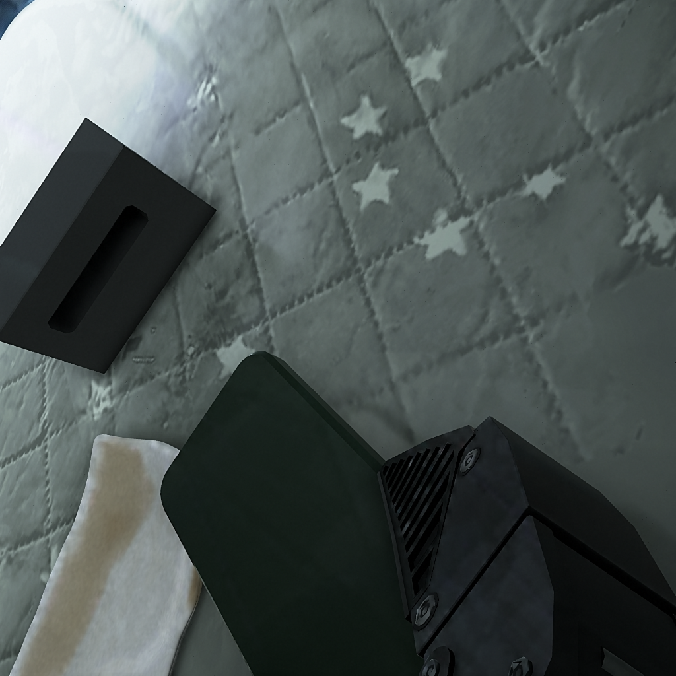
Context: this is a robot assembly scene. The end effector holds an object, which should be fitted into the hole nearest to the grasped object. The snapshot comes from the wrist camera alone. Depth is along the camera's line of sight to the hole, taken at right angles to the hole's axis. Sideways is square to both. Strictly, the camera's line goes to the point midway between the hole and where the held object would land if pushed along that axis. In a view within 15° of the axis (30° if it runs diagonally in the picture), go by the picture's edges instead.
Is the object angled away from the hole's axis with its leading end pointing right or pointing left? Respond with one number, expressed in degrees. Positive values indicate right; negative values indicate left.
3
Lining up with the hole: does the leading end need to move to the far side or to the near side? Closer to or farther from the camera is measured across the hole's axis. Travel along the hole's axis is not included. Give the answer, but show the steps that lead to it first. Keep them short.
Leading end at [211, 418], hole at [99, 270]
Gap along the axis ≈ 113.5 mm
Pushed straight in, it lands at [91, 281]
Its miss has a component of 3.9 px to the far side
Scale that way ≈ 1.85 px/mm
Offset = 3.9 / 1.85 = 2.1 mm
Answer: Near side
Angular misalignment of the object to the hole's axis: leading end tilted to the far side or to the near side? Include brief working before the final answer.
If it were straight, the object would be seen about 50° from end-on
It's seen about 43° from end-on
Its tail end leans 50 - 43 = 7° to the near side, so its leading end points to the far side
Answer: Far side
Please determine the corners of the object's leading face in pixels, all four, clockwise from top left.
[244, 351], [263, 359], [179, 482], [158, 478]
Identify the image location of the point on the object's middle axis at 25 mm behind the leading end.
[241, 459]
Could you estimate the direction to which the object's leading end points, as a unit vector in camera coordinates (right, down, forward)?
[-0.55, -0.45, 0.70]
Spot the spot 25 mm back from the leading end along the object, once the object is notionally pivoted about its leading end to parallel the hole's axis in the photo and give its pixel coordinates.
[248, 461]
